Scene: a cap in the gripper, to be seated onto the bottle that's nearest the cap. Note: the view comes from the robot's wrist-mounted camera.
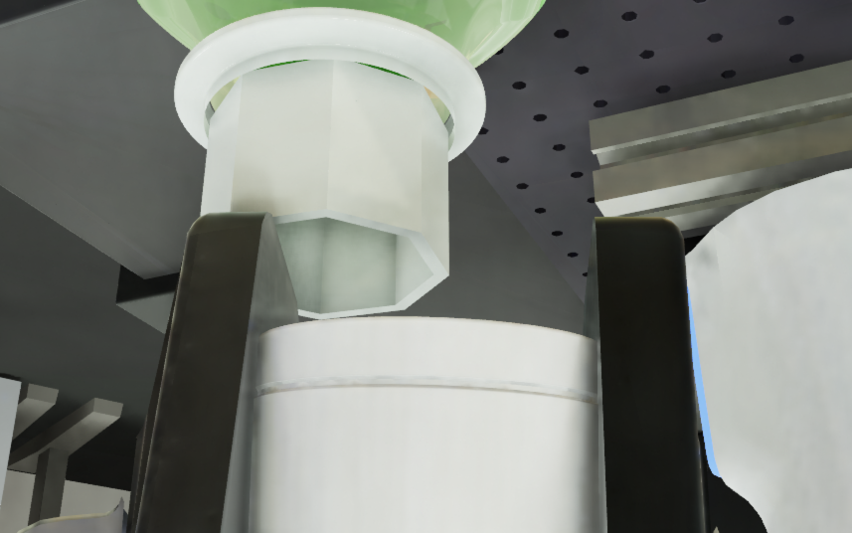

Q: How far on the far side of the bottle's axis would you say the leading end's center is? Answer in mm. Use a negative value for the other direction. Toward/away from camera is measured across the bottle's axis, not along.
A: -10.8

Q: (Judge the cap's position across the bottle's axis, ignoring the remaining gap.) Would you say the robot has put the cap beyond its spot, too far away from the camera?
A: No

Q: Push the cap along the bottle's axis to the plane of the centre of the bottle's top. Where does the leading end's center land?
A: [430, 220]

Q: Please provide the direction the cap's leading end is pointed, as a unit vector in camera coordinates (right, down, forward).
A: [0.03, -0.96, 0.27]

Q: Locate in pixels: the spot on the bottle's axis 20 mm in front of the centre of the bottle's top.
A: [313, 470]

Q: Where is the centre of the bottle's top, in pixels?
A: [322, 269]

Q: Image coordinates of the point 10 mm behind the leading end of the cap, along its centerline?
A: [428, 464]

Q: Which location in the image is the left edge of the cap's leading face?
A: [256, 340]

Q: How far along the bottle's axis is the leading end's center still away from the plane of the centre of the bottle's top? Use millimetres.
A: 12.1 mm

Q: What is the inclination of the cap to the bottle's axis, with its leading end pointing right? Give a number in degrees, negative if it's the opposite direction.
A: 0.6

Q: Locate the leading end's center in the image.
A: [431, 345]

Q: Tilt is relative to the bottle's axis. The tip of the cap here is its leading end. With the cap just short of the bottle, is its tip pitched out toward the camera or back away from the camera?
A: Out toward the camera

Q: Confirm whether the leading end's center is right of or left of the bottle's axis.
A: Right

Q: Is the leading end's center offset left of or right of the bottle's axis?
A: Right

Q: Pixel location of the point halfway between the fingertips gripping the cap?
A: [435, 266]

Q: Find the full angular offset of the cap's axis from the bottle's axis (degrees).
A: 12.6°
